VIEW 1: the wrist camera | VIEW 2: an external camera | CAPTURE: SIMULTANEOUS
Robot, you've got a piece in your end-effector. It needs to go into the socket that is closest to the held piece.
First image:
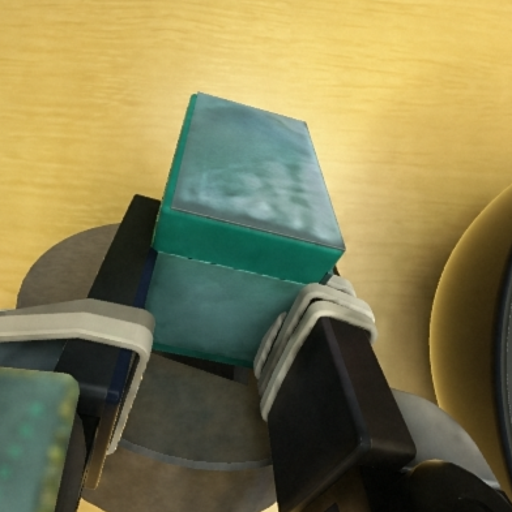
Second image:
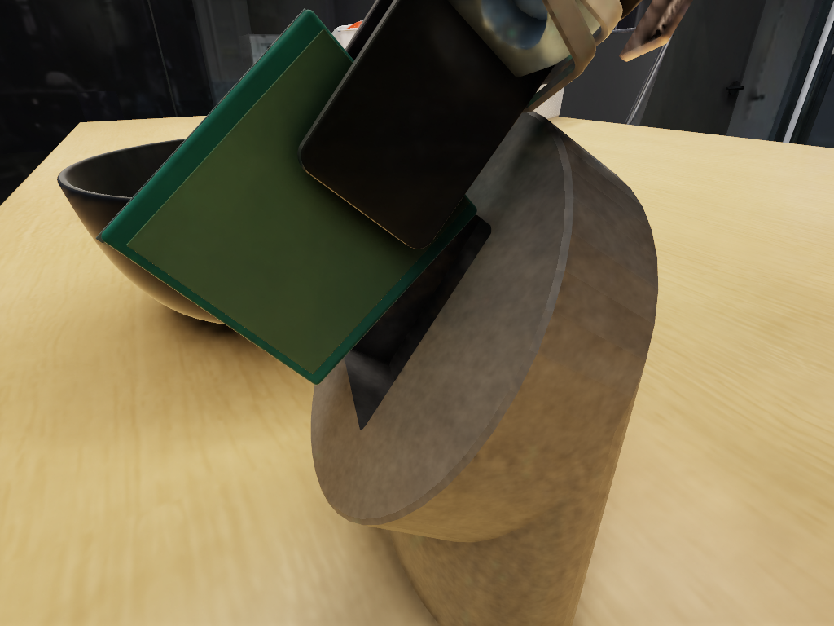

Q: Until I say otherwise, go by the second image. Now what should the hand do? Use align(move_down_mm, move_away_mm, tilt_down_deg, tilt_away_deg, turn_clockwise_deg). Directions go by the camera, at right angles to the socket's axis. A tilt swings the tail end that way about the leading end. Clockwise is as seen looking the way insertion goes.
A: align(1.8, 0.2, 16, 3, 9)
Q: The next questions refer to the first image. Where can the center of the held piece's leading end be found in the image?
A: (202, 282)
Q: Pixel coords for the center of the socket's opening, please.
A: (195, 298)
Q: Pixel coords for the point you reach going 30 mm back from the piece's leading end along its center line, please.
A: (241, 185)
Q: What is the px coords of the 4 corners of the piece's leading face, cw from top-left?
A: (162, 217), (252, 238), (257, 372), (129, 348)
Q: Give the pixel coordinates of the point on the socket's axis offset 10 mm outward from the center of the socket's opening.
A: (206, 266)
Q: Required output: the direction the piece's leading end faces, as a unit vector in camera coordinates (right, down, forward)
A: [-0.25, 0.72, 0.65]
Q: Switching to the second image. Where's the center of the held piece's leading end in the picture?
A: (378, 278)
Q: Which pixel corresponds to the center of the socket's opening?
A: (402, 299)
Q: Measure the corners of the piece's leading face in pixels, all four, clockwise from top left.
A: (424, 193), (482, 210), (318, 389), (298, 330)
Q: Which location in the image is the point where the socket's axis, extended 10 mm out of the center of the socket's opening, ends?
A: (357, 279)
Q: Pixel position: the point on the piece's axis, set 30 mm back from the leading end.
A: (246, 158)
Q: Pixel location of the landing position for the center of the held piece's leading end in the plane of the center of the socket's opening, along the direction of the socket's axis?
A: (406, 291)
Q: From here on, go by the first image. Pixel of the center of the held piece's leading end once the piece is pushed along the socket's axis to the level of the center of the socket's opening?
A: (195, 303)
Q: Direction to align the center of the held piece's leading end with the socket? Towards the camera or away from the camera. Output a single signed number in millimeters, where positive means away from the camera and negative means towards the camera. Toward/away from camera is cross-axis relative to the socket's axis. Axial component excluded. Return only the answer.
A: 1.8
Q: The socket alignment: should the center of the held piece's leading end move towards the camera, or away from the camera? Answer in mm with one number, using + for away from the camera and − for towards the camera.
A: 1.8
